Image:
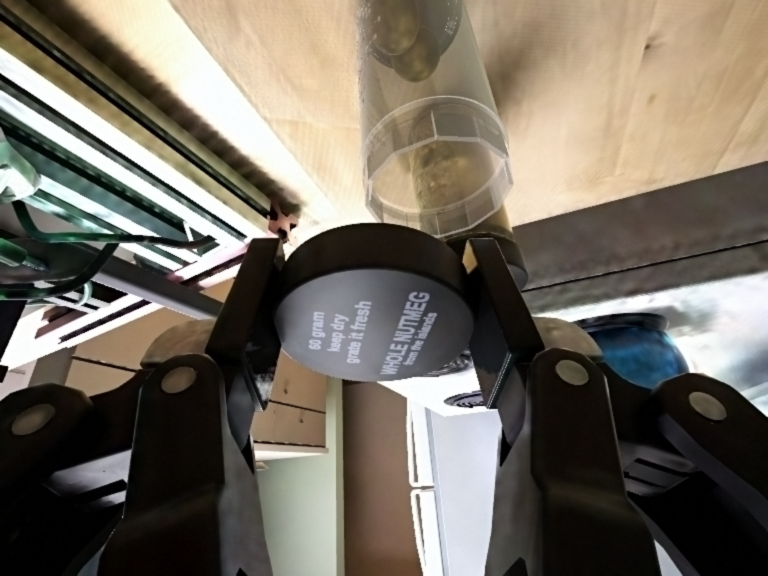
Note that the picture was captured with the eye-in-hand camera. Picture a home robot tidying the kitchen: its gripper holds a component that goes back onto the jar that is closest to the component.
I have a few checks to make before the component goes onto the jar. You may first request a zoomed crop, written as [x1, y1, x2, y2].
[160, 0, 630, 470]
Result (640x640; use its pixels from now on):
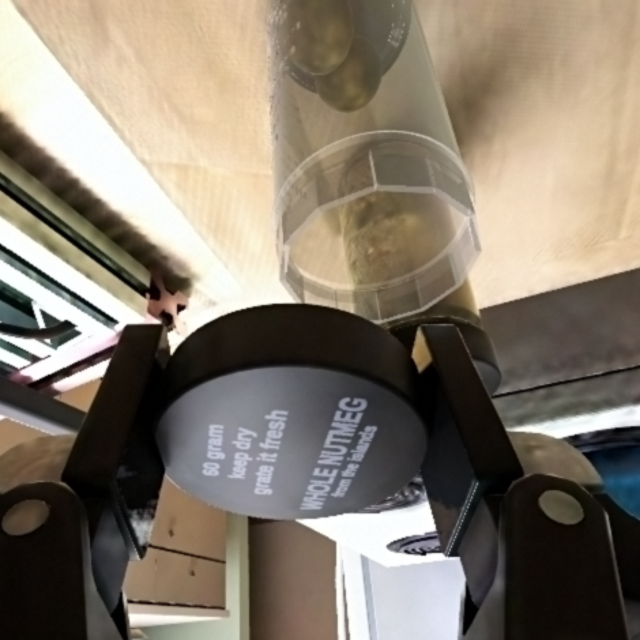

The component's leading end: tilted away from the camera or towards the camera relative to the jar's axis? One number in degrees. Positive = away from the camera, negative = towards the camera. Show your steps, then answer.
Leading end at (292, 401)
10 mm back along its center line: (292, 443)
If it were straight, that would be at (295, 448)
The difference has a component of 4.6 px towards the camera
At about 2.05 px/mm, that's 4.6 / 2.05 = 2.2 mm
Its rear end leans asin(2.2 / 10) = 13° that way, so its leading end points away from the camera
Answer: 13

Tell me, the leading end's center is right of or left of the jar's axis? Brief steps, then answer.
Leading end at (292, 401), jar at (379, 266)
Gap along the axis ≈ 30.6 mm
Pushed straight on, it lands at (285, 280)
Its miss has a component of 94.6 px left
Scale that way ≈ 4.48 px/mm
Offset = 94.6 / 4.48 = 21.1 mm
Answer: left

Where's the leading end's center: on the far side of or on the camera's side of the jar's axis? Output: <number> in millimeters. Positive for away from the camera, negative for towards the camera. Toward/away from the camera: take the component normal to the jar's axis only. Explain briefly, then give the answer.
Leading end at (292, 401), jar at (379, 266)
Gap along the axis ≈ 30.6 mm
Pushed straight on, it lands at (285, 280)
Its miss has a component of 1.7 px away from the camera
Scale that way ≈ 2.96 px/mm
Offset = 1.7 / 2.96 = 0.6 mm
Answer: 0.6

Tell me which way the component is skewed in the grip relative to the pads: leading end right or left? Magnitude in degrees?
right, 1°
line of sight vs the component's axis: 51°
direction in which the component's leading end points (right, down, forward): [-0.01, -0.76, 0.65]
